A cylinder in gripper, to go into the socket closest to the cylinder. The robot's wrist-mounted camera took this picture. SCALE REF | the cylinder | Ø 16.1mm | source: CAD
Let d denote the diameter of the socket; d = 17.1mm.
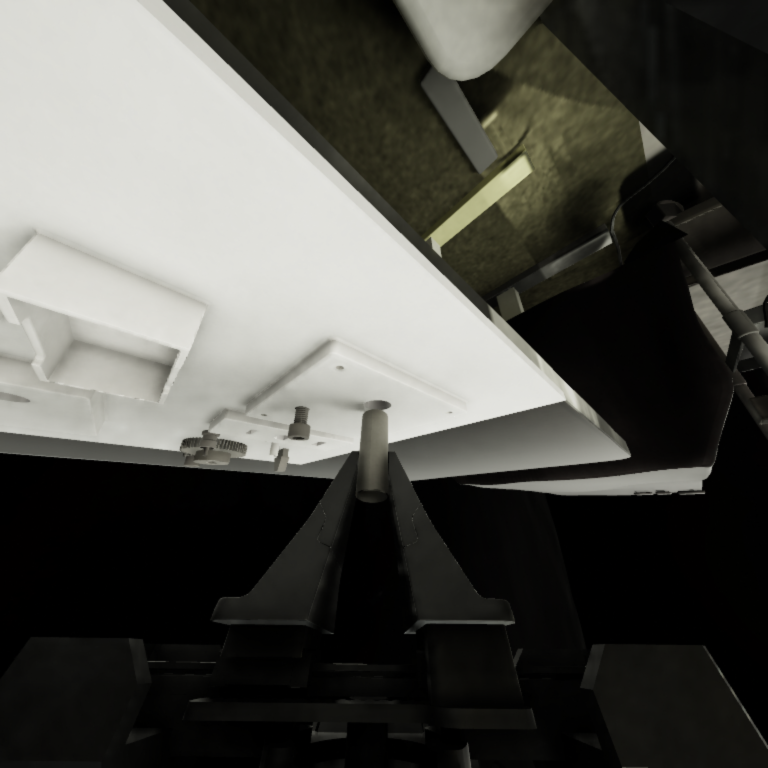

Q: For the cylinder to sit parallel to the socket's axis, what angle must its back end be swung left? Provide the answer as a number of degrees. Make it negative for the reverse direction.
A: -1
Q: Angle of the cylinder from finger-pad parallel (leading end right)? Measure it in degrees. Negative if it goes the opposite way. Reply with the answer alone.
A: 0
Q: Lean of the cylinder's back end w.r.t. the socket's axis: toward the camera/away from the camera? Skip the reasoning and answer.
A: toward
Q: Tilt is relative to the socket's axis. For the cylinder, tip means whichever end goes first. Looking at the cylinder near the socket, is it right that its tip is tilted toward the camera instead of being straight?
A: No
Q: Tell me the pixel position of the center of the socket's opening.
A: (377, 405)
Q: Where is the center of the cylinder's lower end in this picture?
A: (375, 416)
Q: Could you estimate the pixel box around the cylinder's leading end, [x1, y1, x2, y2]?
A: [362, 408, 388, 424]
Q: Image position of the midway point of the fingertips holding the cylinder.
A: (376, 454)
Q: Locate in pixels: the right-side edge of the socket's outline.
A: (391, 405)
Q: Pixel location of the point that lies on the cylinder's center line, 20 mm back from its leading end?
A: (374, 444)
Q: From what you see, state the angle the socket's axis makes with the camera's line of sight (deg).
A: 69
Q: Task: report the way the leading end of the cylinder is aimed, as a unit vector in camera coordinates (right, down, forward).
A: [0.01, -0.70, 0.71]
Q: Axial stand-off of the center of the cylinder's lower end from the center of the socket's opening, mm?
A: 6.9 mm
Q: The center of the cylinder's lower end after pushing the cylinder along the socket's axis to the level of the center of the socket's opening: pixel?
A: (375, 406)
